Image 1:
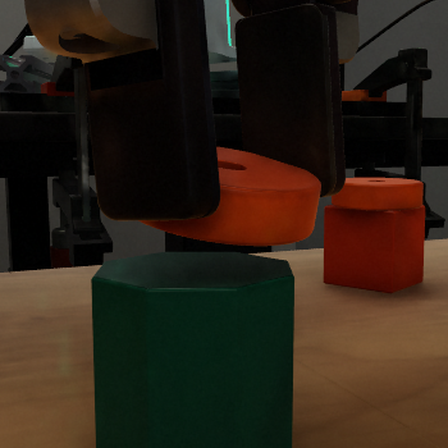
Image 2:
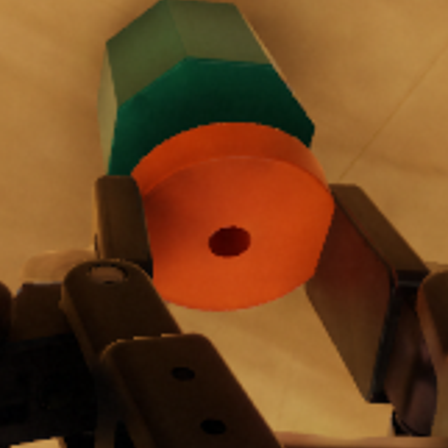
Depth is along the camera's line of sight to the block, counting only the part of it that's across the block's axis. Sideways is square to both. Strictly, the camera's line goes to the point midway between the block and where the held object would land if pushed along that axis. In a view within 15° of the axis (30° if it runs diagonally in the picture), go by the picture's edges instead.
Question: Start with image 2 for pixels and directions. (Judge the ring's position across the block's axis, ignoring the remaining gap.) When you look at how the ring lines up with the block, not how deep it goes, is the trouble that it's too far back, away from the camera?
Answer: Yes

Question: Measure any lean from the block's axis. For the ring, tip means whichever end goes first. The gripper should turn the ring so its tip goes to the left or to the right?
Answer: So the tip goes to the left.

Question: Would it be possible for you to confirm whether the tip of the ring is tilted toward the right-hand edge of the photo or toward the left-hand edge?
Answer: It is tilted toward the right-hand edge.

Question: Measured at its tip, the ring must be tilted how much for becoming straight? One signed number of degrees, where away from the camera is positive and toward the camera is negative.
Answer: +11°

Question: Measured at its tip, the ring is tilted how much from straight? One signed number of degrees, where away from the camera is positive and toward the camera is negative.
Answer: -11°

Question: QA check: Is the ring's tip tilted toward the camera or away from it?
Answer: The tip is tilted 11° toward the camera.
